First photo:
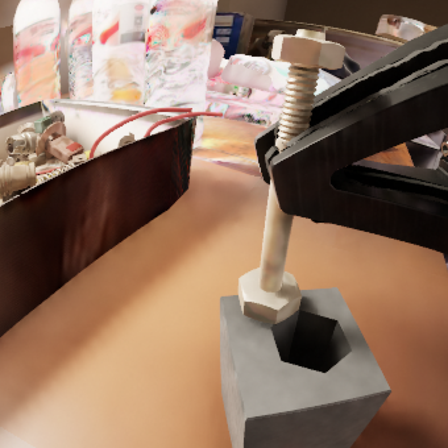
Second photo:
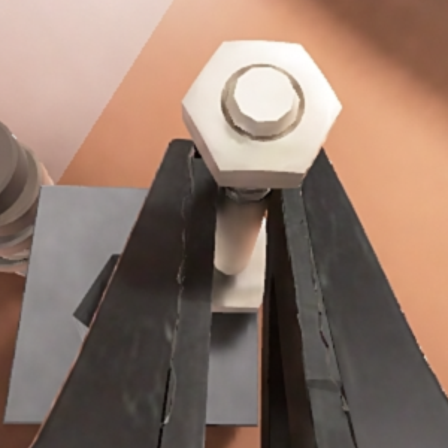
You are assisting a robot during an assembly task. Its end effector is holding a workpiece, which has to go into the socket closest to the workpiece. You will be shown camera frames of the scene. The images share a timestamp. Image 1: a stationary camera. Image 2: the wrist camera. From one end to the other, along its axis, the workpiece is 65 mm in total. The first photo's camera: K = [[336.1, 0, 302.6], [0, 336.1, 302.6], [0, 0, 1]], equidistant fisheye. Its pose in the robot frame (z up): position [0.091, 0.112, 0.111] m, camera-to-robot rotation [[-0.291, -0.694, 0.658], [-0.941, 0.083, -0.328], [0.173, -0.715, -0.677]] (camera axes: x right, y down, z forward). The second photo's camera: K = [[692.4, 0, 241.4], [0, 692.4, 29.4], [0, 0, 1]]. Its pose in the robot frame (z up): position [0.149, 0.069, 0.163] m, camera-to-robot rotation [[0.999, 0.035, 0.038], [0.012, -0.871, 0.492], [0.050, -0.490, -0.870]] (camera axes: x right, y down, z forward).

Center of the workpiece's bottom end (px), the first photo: [267, 302]
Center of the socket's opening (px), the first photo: [311, 339]
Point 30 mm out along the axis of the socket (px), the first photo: [341, 237]
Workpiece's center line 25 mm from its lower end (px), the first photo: [279, 221]
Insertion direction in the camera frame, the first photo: [-0.17, 0.72, 0.68]
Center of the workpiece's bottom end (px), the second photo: [229, 263]
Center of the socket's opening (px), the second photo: [140, 316]
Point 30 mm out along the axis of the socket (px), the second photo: [120, 282]
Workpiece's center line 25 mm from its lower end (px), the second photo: [237, 224]
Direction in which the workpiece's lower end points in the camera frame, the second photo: [-0.06, 0.49, 0.87]
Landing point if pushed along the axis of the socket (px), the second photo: [229, 263]
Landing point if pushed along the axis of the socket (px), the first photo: [267, 303]
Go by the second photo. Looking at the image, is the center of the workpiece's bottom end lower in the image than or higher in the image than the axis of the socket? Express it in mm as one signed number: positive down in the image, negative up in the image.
-7.9
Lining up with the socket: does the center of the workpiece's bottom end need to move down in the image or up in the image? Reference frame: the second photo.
Down
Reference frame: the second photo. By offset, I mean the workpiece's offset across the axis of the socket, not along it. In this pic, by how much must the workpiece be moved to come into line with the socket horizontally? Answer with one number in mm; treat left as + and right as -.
+13.7 mm
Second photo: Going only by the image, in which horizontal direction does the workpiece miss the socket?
Rightward
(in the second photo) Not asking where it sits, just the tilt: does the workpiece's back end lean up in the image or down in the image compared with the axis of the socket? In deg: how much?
0 degrees
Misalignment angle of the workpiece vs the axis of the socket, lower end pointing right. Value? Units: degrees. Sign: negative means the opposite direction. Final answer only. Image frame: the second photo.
0
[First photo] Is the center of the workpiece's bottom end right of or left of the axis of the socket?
Left
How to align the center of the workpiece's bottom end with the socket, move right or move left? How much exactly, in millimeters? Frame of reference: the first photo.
13.0 mm right
